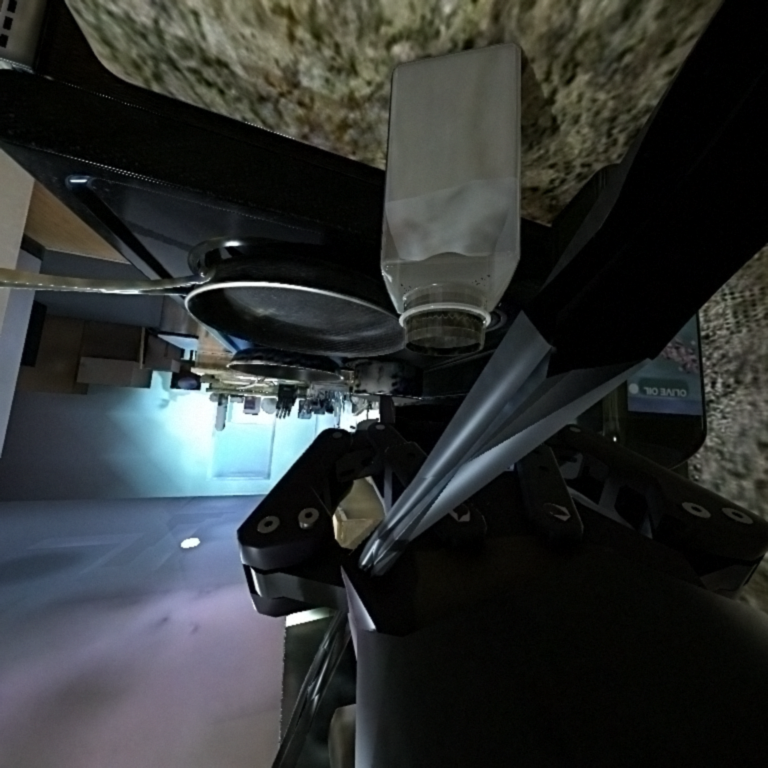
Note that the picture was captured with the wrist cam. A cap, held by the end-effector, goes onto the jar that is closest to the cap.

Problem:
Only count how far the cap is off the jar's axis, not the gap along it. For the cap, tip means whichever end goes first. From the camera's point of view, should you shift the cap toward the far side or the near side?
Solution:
The far side
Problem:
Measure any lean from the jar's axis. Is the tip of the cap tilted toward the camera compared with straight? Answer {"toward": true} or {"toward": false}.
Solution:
{"toward": true}
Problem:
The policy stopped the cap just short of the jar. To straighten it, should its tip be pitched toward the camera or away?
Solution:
Its tip should be pitched away from the camera.
